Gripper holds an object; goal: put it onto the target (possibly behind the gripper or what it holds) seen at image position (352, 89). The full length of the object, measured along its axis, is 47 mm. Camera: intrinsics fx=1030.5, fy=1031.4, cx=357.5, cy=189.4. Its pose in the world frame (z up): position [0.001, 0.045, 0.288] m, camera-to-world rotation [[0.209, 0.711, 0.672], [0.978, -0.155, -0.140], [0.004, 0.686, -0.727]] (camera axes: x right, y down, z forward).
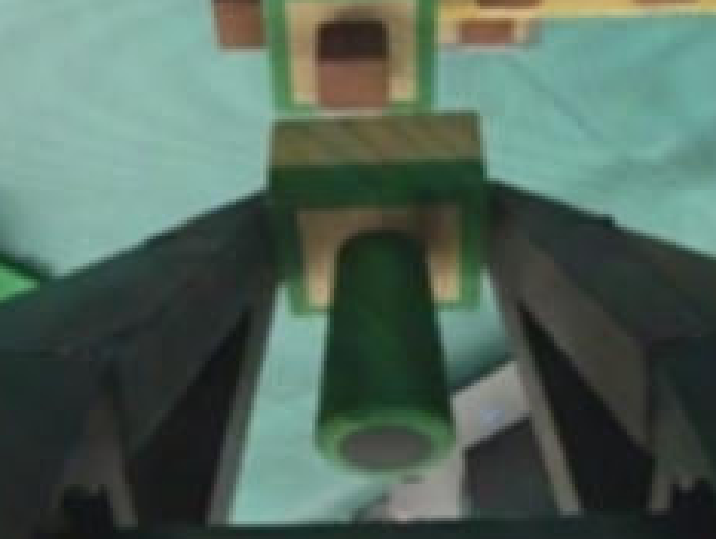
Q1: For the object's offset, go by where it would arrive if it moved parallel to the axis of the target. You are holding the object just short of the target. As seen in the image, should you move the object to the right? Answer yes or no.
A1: No
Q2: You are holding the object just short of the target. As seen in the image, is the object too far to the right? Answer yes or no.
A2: Yes
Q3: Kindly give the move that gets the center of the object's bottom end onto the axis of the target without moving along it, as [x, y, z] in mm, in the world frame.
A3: [-0.5, -4.3, 0.0]
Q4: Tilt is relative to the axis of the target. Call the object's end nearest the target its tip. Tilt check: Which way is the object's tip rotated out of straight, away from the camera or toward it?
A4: The tip is rotated 5° toward the camera.
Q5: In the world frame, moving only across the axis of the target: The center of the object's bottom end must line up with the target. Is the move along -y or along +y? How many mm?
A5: 4 mm -y
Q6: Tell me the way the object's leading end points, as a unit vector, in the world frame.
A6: [-0.09, 0.02, -1.00]
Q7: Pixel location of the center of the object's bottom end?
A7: (379, 180)
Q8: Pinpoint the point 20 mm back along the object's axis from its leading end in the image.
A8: (381, 280)
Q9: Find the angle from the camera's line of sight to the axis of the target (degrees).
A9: 38
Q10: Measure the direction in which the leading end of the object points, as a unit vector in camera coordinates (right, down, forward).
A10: [0.00, -0.75, 0.66]
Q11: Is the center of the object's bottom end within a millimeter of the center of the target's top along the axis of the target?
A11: No
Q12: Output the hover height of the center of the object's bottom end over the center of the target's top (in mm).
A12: 24
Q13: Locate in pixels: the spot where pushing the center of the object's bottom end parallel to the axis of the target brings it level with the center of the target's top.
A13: (376, 87)
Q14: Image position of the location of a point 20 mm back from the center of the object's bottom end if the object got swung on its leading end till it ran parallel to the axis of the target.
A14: (381, 272)
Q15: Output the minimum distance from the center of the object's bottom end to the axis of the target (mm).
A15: 4
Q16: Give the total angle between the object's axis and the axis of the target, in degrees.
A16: 5
